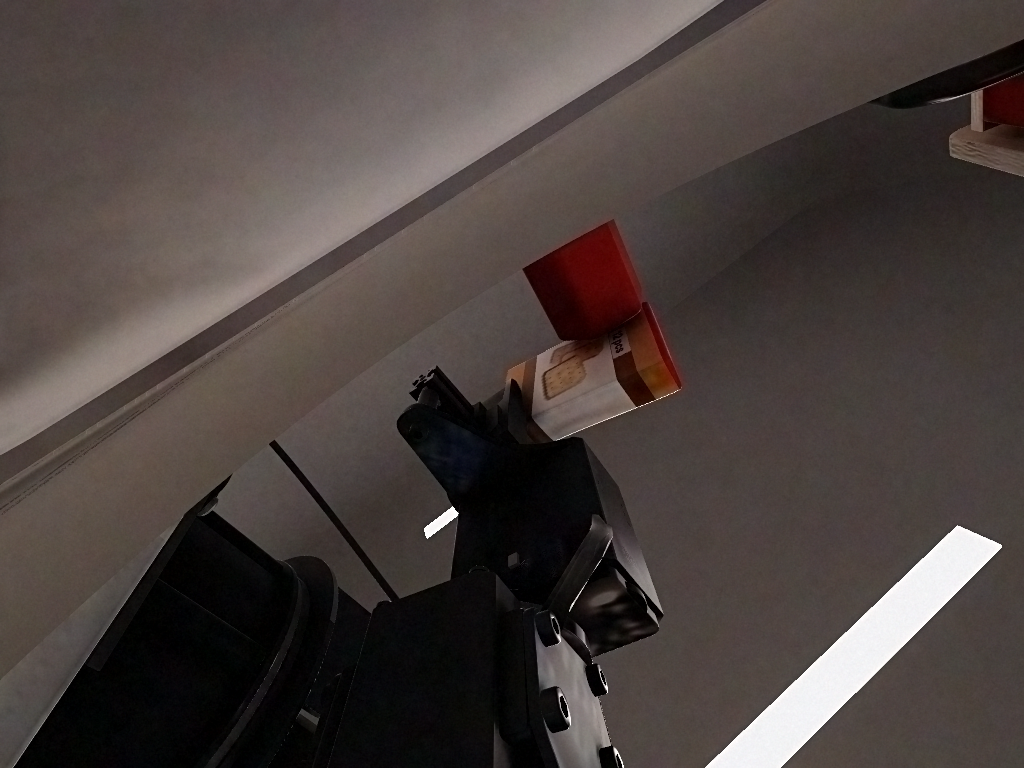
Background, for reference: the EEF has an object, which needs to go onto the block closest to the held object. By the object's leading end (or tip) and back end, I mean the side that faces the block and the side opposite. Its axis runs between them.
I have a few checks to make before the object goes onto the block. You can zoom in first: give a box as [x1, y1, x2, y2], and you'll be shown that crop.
[440, 220, 710, 490]
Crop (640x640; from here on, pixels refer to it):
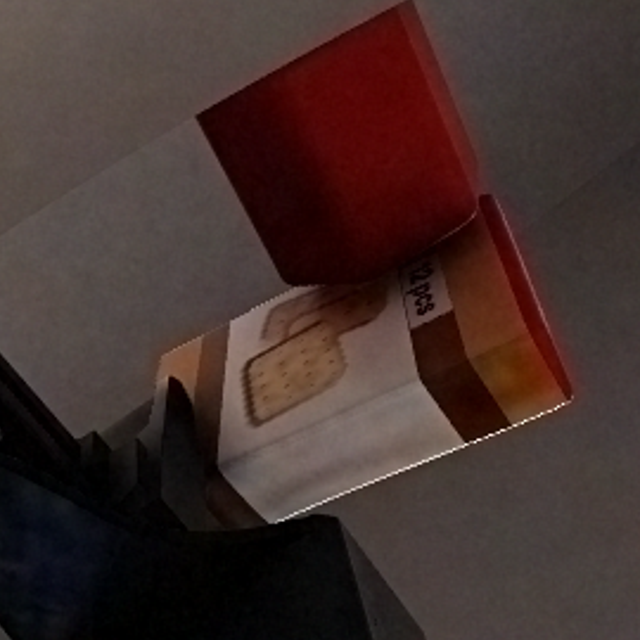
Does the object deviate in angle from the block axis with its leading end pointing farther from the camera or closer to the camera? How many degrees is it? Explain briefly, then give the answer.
Leading end at (310, 342)
10 mm back along its center line: (337, 381)
If it were straight, that would be at (333, 384)
The difference has a component of 0.6 px farther from the camera
At about 2.7 px/mm, that's 0.6 / 2.7 = 0.2 mm
Its back end leans asin(0.2 / 10) = 1° that way, so its leading end points closer to the camera
=> Closer, 1 degree
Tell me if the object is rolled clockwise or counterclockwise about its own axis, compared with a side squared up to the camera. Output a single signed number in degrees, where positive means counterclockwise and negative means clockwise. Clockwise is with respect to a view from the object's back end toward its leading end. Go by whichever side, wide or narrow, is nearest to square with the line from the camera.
18
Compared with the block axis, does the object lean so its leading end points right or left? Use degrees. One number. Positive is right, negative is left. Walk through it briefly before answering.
Leading end at (310, 342)
10 mm back along its center line: (337, 381)
If it were straight, that would be at (333, 384)
The difference has a component of 5.0 px right
At about 5.48 px/mm, that's 5.0 / 5.48 = 0.9 mm
Its back end leans asin(0.9 / 10) = 5° that way, so its leading end points left
=> -5
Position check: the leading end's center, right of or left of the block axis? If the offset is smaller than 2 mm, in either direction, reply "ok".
Left
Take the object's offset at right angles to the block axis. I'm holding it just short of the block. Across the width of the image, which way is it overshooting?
To the left.
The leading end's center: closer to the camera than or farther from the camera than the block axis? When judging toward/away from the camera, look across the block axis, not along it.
Closer
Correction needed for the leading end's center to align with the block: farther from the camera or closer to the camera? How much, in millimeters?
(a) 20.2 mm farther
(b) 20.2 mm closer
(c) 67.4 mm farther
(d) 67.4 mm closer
a
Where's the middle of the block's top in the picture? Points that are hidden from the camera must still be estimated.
(382, 226)
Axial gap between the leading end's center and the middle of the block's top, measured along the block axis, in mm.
5.2 mm
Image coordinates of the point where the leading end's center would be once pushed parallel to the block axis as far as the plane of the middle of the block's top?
(298, 319)
